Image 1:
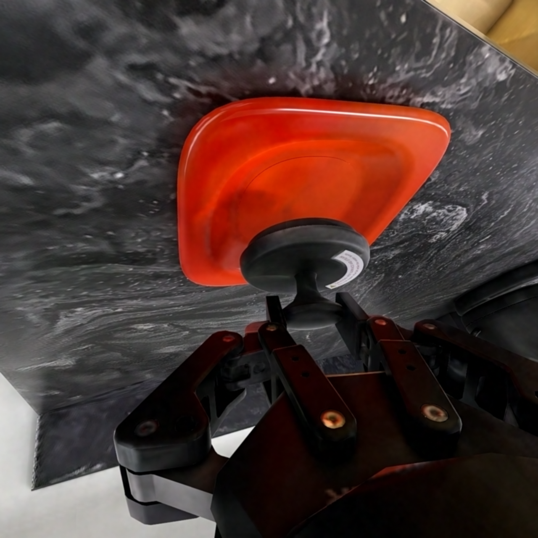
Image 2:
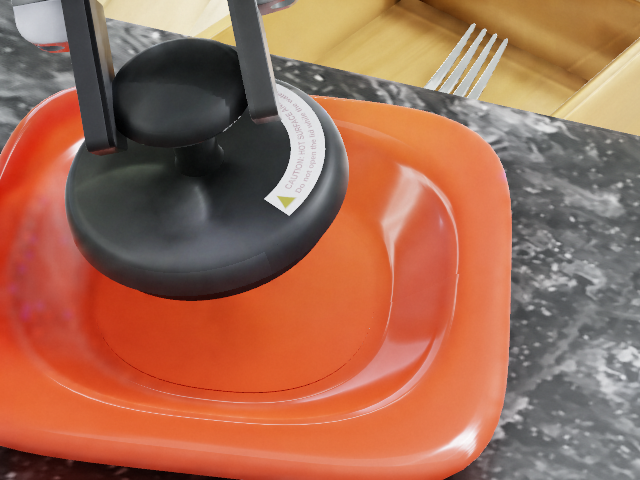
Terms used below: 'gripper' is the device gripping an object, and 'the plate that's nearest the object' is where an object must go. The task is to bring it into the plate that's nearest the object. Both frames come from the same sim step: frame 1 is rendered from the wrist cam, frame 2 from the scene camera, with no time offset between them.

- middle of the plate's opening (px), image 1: (303, 223)
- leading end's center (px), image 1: (301, 249)
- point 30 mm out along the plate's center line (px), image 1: (319, 263)
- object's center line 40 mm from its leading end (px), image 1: (310, 313)
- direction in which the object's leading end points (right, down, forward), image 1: [-0.07, -0.90, 0.42]
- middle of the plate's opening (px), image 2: (237, 249)
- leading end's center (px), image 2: (212, 204)
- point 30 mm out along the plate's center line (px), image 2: (238, 165)
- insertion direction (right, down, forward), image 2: [-0.05, 0.73, 0.68]
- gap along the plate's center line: 17.6 mm
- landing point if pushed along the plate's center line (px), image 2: (212, 252)
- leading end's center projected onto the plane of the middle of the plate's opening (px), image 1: (293, 226)

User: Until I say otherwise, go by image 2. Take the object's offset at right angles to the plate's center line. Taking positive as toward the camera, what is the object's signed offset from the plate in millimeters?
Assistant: +1.3 mm
